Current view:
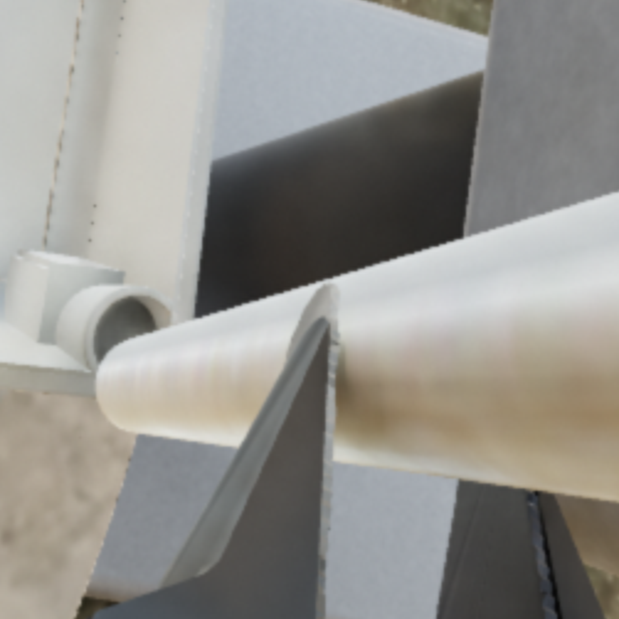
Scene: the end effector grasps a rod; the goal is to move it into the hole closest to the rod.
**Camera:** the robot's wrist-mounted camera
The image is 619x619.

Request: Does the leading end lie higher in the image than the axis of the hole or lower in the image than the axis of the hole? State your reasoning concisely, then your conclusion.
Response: Leading end at [138, 384], hole at [136, 340]
Gap along the axis ≈ 12.1 mm
Pushed straight in, it lands at [122, 379]
Its miss has a component of 37.9 px down in the image
Scale that way ≈ 6.17 px/mm
Offset = 37.9 / 6.17 = 6.1 mm
Answer: Lower

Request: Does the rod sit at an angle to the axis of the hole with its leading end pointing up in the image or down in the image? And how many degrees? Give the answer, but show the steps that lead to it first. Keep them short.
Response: Leading end at [138, 384]
50 mm back along its center line: [207, 379]
If it were straight, that would be at [231, 417]
The difference has a component of 38.4 px up in the image
At about 8.73 px/mm, that's 38.4 / 8.73 = 4.4 mm
Its back end leans asin(4.4 / 50) = 5° that way, so its leading end points down in the image
Answer: 5 deg down

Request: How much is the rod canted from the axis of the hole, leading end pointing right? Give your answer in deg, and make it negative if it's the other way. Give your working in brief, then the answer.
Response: Leading end at [138, 384]
50 mm back along its center line: [207, 379]
If it were straight, that would be at [231, 417]
The difference has a component of 24.1 px left
At about 7.77 px/mm, that's 24.1 / 7.77 = 3.1 mm
Its back end leans asin(3.1 / 50) = 4° that way, so its leading end points right
Answer: +4
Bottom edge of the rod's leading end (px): [138, 432]
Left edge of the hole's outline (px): [93, 341]
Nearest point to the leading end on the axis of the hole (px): [152, 344]
